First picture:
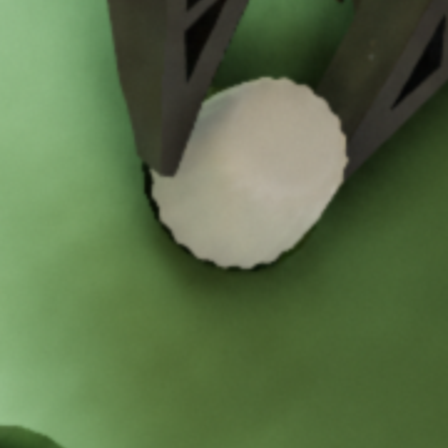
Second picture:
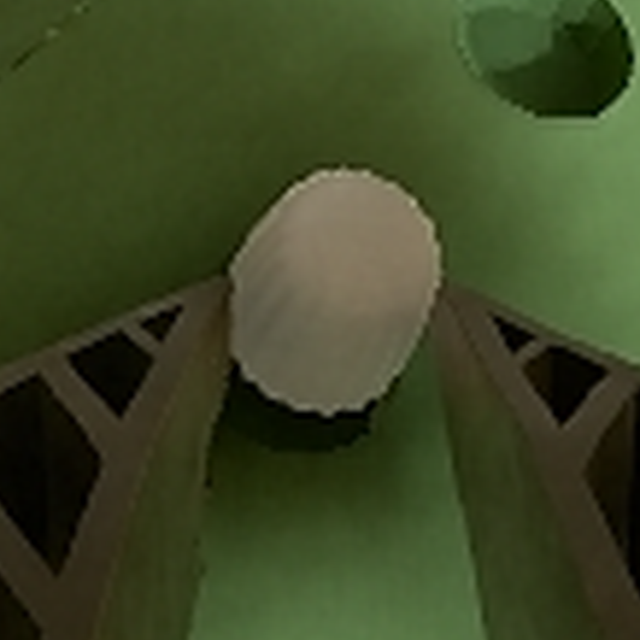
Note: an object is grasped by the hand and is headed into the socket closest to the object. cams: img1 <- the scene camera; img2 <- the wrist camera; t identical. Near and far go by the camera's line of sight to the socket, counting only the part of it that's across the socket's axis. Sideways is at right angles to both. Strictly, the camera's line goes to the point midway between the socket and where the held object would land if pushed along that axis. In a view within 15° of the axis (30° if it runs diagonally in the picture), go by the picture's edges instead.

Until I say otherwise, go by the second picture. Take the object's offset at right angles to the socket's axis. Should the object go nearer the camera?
Yes
